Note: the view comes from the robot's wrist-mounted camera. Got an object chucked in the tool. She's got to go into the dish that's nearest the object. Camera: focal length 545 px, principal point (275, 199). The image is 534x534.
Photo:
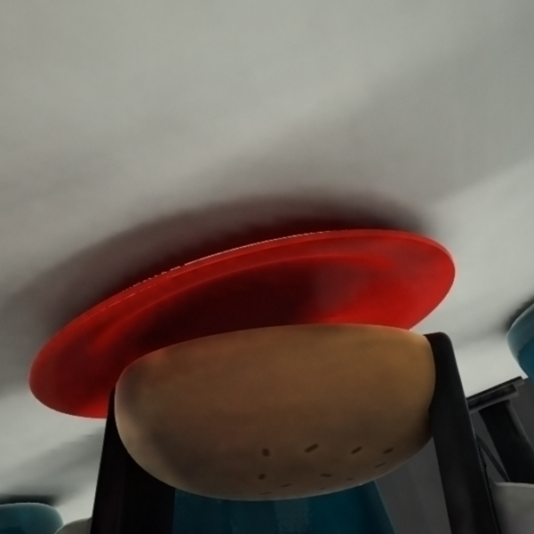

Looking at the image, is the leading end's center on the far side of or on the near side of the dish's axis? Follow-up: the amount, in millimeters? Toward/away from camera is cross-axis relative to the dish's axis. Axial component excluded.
Near side, 7.6 mm

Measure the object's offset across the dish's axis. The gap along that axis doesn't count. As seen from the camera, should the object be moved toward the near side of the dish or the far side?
far

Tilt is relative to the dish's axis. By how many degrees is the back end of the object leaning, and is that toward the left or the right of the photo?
12°, toward the left.

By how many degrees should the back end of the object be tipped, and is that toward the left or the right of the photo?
12°, toward the right.
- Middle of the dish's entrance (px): (251, 346)
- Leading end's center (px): (281, 367)
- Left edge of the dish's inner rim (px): (70, 401)
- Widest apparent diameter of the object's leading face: 312 px
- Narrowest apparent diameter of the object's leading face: 82 px
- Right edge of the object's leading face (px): (433, 353)
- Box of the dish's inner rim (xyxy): [59, 253, 421, 411]
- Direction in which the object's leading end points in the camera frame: [-0.08, -0.85, 0.52]
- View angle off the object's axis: 76°
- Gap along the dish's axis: 8.9 mm
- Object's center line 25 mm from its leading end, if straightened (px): (317, 492)
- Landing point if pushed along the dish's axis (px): (269, 329)
